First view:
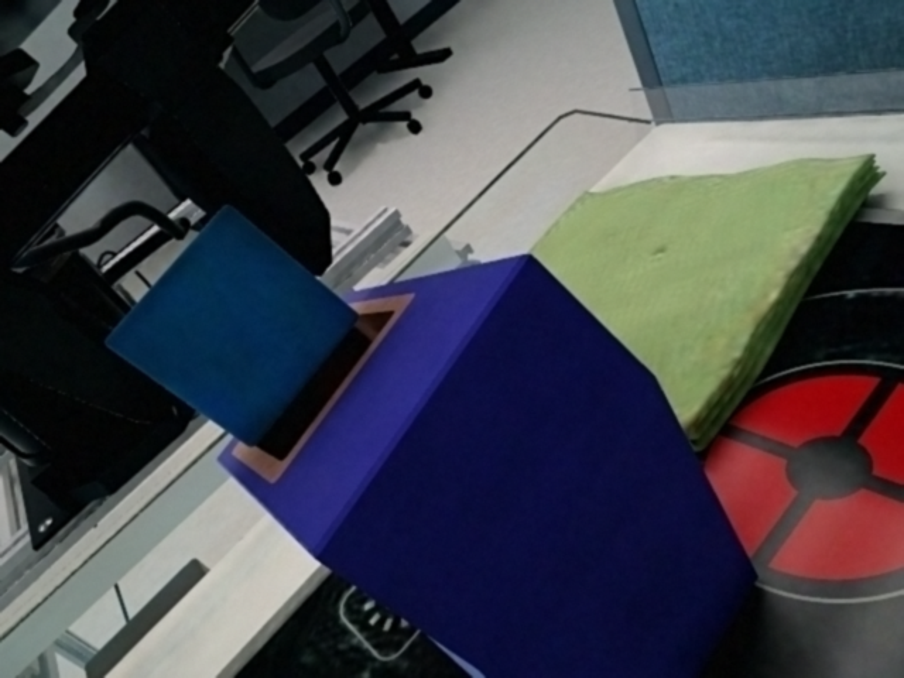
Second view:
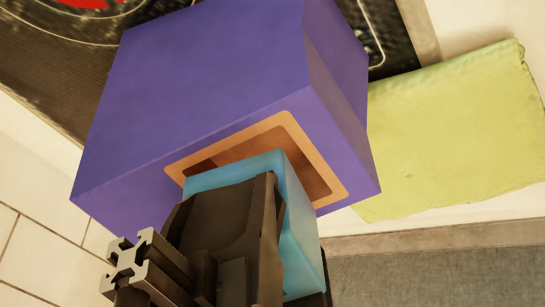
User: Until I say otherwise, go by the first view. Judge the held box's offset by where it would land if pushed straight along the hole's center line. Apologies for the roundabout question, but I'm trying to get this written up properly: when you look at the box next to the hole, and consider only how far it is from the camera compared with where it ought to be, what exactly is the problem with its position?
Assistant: It's too close to the camera
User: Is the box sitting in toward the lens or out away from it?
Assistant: in
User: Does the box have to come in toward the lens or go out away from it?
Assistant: out
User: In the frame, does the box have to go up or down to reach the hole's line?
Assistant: It has to go up in the frame.
